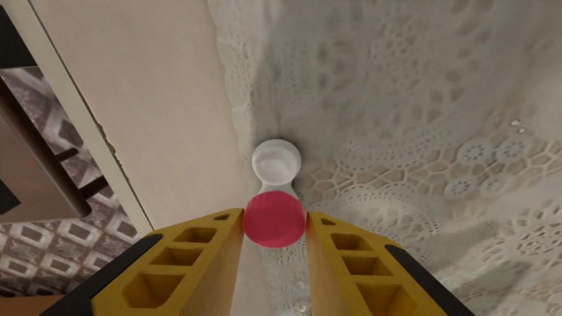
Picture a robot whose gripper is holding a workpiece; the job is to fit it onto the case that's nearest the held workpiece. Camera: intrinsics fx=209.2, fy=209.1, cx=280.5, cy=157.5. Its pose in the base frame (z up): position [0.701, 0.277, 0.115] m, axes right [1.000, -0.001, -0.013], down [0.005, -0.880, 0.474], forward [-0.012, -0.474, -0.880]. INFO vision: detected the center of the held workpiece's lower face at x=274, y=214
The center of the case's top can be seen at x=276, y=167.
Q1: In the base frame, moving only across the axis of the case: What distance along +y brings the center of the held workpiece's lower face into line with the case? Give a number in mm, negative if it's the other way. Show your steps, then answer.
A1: Move right ≈ -0.7 mm, along [1.00, -0.06, 0.00]
Move farther from the camera ≈ -8.1 mm, along [-0.06, -1.00, 0.00]
y: -0.7 × -0.06 + -8.1 × -1.0 = 8.1 mm
Final answer: +8.1

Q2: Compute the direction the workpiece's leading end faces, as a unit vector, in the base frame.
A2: [0.01, 0.00, -1.00]

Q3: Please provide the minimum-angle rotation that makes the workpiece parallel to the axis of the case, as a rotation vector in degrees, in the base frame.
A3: [0, 0, 0]

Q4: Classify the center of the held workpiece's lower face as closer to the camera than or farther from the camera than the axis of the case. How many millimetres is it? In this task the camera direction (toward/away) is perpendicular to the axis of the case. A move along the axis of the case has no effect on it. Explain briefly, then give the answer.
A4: Leading end at x=274, y=214, case at x=276, y=167
Gap along the axis ≈ 30.3 mm
Pushed straight on, it lands at x=276, y=179
Its miss has a component of 11.6 px farther from the camera
Scale that way ≈ 1.42 px/mm
Offset = 11.6 / 1.42 = 8.2 mm
Final answer: Farther, 8.2 mm
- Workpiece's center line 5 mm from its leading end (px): x=274, y=222
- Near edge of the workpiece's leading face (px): x=276, y=190
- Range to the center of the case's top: 12.2 cm
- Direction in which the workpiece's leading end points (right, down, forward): [0.02, -0.47, 0.88]
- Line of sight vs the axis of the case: 31 deg
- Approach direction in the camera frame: [0.01, -0.47, 0.88]
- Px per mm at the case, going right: 1.7
